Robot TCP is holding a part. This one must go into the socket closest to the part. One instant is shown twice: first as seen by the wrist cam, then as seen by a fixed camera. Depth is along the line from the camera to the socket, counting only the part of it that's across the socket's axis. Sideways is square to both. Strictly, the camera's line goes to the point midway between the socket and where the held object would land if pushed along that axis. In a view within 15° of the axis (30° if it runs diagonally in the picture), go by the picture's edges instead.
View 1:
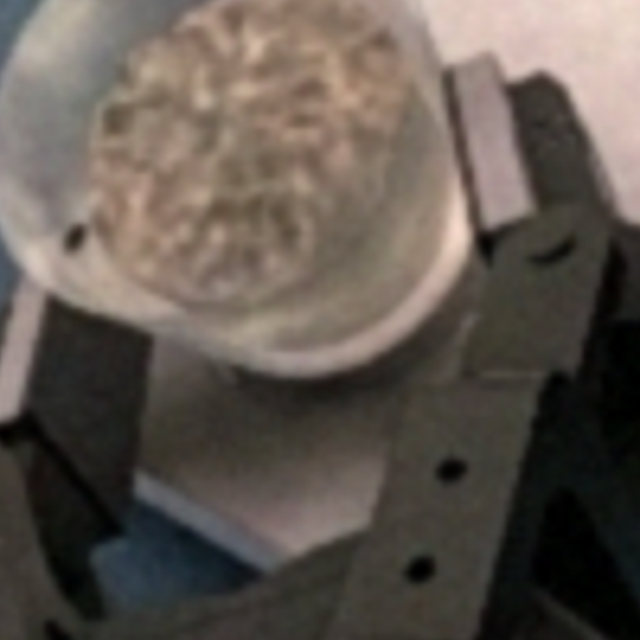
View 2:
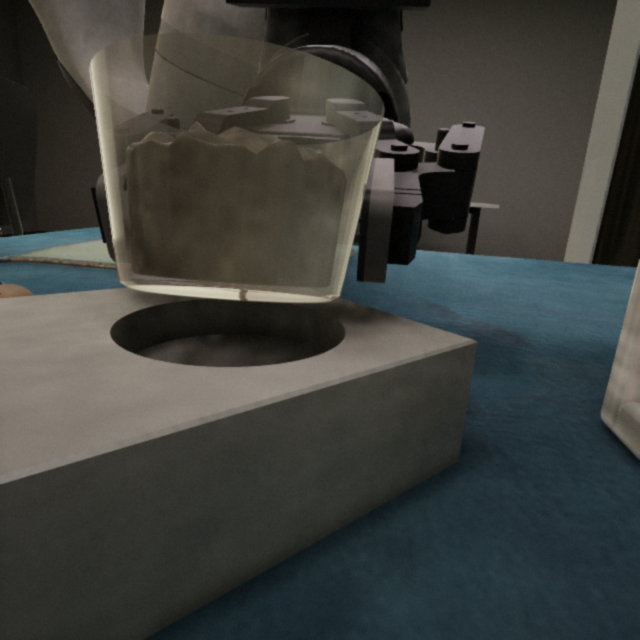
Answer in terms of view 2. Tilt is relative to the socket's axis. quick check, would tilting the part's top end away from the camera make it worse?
yes

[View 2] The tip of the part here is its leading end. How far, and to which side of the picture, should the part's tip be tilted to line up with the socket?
2.8° to the right
